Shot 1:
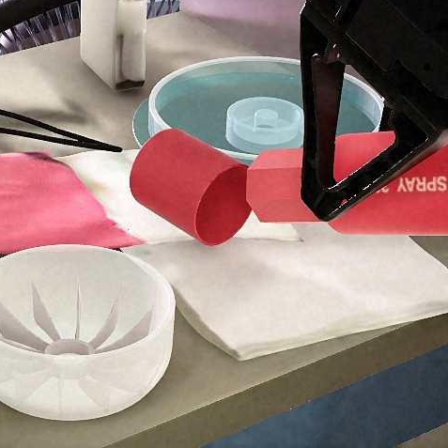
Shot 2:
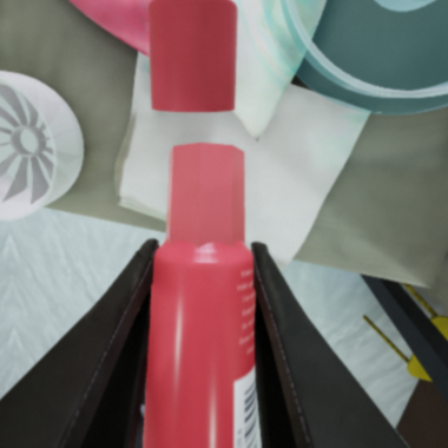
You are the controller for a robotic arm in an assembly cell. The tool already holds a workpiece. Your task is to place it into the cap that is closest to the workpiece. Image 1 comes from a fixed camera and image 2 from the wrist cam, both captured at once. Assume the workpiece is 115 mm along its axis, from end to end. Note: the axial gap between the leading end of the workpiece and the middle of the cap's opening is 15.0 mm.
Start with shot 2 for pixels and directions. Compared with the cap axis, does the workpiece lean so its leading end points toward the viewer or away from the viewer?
away

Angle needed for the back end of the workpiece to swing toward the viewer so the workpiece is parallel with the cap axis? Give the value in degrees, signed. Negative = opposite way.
-26

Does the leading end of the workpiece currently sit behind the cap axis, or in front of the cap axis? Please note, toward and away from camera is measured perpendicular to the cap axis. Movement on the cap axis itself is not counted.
in front

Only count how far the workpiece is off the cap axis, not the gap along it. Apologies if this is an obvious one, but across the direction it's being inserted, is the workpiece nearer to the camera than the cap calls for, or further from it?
nearer

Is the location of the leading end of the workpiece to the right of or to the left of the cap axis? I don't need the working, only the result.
right

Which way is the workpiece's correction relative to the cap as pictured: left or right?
Left

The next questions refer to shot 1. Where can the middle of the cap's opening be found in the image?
(226, 205)

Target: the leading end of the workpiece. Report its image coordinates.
(271, 187)

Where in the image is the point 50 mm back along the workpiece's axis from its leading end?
(377, 183)

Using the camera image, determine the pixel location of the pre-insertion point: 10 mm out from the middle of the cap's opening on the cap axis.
(245, 216)

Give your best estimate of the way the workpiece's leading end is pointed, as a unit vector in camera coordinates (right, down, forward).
[-0.64, 0.03, 0.77]

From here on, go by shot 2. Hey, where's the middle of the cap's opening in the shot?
(193, 108)

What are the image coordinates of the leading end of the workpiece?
(206, 151)

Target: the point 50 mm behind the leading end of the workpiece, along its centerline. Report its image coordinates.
(203, 293)

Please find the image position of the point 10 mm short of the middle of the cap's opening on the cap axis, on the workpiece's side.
(193, 132)

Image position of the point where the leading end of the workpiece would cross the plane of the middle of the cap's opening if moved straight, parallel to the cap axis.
(206, 111)

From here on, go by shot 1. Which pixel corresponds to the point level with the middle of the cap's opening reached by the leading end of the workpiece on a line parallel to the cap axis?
(242, 171)
